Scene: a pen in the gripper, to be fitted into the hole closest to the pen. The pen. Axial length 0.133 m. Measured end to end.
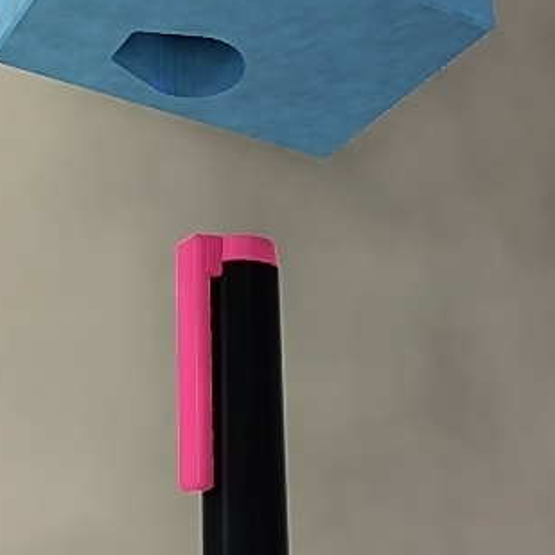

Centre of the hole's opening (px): [181, 64]
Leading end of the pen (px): [228, 243]
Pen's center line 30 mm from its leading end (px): [233, 464]
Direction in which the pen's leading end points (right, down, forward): [-0.04, -0.98, 0.18]
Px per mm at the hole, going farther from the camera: 4.0
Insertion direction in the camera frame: [-0.06, -0.93, 0.35]
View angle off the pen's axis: 75°
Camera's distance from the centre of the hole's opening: 17.3 cm
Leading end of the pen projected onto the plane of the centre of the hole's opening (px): [223, 66]

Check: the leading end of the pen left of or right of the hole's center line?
Right

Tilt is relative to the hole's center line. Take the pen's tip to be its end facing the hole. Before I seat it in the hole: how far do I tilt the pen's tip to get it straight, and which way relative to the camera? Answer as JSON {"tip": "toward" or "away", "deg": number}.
{"tip": "away", "deg": 10}

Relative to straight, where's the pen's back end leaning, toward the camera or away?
It's leaning away from the camera.
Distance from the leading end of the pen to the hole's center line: 6.0 mm
